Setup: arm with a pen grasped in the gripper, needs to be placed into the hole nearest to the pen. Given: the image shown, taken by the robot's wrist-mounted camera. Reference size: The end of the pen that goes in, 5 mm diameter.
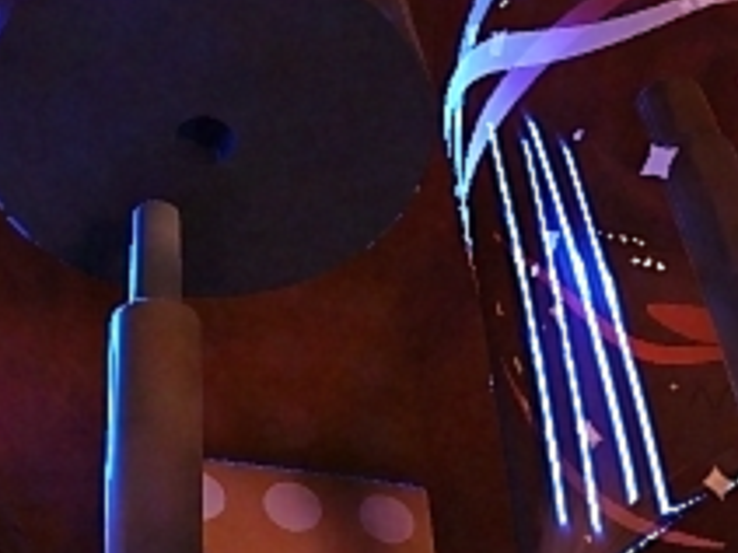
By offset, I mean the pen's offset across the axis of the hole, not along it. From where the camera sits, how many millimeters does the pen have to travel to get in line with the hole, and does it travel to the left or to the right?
4.9 mm, to the right

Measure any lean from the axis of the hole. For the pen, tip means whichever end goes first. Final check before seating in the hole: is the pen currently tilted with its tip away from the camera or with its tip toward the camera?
It is tilted with its tip 9° toward the camera.

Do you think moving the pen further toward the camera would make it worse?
No

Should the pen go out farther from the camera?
No

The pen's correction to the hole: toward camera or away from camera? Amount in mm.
Toward camera, 4.3 mm.
